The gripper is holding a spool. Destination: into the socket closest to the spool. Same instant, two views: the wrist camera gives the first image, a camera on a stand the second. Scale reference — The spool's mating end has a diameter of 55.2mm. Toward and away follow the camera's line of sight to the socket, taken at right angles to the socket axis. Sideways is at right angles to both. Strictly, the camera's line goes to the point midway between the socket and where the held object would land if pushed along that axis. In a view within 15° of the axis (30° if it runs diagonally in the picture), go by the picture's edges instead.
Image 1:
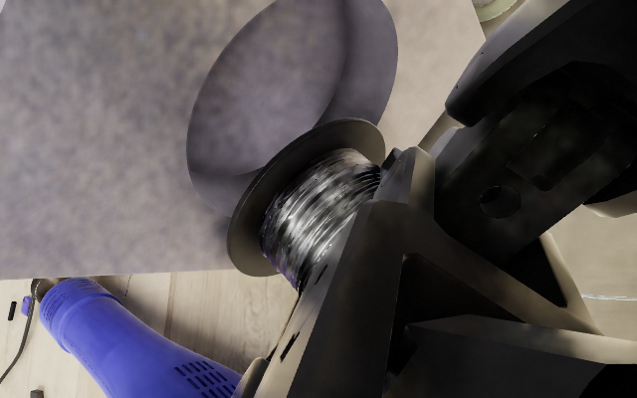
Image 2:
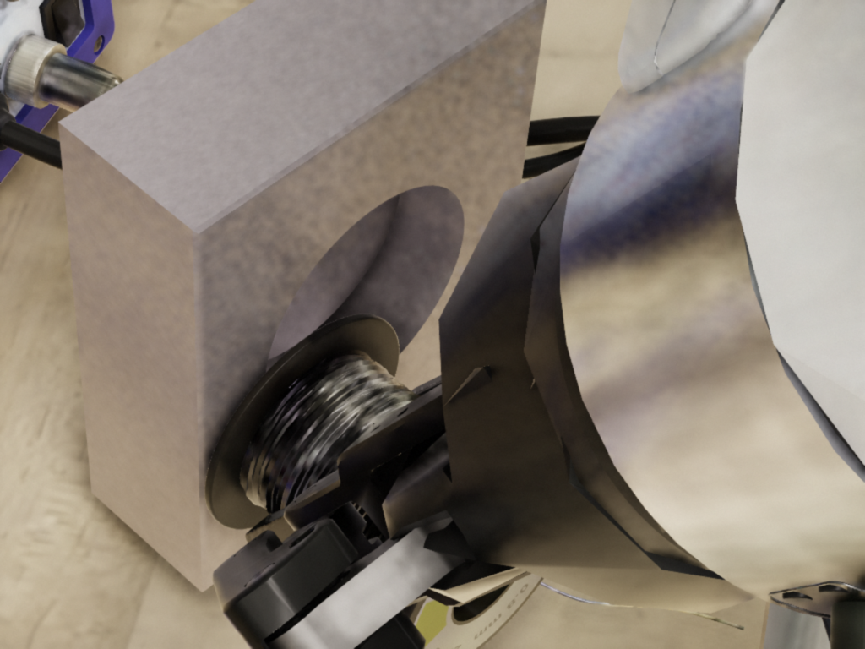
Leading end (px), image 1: [311, 202]
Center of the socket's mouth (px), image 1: [306, 120]
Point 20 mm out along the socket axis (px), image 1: [366, 170]
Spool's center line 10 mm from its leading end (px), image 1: [333, 225]
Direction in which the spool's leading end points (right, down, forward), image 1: [-0.62, -0.61, 0.48]
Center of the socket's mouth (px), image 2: [367, 303]
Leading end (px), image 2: [301, 420]
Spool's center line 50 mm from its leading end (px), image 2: [472, 564]
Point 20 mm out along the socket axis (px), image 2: [436, 357]
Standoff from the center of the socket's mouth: 1.3 mm
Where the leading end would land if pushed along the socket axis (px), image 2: [297, 416]
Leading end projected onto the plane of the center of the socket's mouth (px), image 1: [308, 199]

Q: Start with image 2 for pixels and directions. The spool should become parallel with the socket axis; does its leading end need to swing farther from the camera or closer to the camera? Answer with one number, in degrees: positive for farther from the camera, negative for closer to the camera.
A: 0

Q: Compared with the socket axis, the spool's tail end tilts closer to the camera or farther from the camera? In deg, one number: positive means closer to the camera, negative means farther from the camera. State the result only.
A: 0

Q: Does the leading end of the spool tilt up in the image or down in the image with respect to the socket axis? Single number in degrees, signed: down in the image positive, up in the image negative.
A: 0

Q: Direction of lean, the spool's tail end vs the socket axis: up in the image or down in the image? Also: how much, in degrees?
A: 0°

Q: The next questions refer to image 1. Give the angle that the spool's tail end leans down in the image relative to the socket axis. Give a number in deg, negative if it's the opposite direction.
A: 0
